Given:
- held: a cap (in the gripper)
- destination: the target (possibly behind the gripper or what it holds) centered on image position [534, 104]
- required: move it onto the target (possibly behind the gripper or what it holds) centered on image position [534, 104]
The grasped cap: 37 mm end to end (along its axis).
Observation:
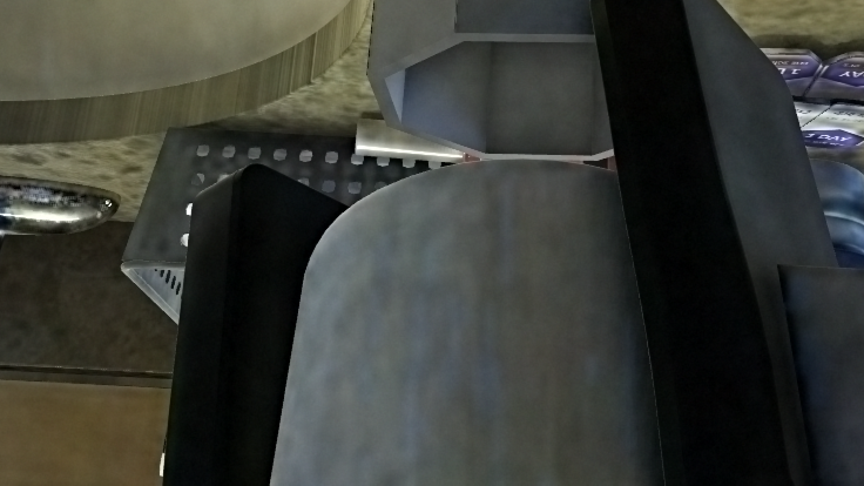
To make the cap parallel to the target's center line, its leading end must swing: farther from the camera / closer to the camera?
Closer

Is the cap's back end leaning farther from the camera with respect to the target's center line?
No
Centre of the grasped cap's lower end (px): (523, 282)
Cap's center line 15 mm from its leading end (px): (517, 457)
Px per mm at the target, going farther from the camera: 4.4
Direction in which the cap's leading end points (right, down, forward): [0.05, -0.70, 0.71]
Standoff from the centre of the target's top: 1.6 cm
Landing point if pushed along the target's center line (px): (529, 105)
